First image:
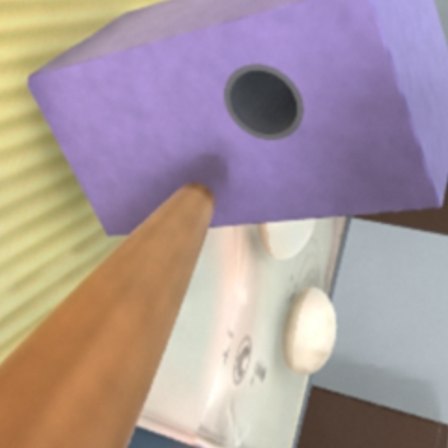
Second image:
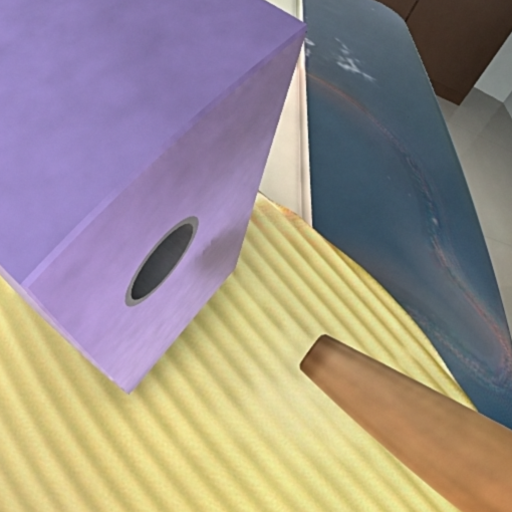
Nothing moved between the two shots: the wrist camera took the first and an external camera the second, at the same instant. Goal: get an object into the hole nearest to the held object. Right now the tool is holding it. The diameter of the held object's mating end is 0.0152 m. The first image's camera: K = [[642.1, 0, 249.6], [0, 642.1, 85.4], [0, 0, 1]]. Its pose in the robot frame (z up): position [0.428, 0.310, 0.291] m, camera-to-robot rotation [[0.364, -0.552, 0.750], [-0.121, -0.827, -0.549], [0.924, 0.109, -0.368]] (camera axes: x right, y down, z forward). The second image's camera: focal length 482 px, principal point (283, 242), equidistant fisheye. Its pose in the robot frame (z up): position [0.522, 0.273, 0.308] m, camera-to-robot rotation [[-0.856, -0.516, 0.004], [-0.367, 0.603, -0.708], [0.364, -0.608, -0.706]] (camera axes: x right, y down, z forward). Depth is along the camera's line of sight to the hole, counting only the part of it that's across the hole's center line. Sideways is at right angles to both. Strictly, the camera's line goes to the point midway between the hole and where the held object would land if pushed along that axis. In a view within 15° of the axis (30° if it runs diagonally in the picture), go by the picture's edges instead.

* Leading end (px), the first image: (197, 198)
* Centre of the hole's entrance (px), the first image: (262, 103)
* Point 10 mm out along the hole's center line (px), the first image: (246, 124)
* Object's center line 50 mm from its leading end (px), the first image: (66, 401)
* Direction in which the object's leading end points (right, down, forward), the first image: [0.28, -0.38, 0.88]
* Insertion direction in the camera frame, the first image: [0.38, -0.44, 0.82]
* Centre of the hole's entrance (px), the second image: (162, 262)
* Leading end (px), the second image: (310, 349)
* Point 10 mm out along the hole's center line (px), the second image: (206, 297)
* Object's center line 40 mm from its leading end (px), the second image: (482, 468)
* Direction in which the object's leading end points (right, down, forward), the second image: [-0.80, -0.56, 0.22]
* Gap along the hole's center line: 30 mm
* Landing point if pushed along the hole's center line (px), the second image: (181, 252)
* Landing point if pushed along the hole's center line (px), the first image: (253, 125)
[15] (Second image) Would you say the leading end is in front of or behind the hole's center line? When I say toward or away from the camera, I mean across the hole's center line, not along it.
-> Behind
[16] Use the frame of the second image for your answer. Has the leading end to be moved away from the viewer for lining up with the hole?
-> No
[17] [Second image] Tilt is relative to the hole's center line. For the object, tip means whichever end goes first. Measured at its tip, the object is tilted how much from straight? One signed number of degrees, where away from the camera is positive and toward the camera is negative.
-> +8°
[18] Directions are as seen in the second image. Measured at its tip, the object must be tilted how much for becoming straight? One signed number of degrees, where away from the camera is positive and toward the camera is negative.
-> -8°
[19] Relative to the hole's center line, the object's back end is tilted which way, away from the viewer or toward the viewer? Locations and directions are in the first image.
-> Toward
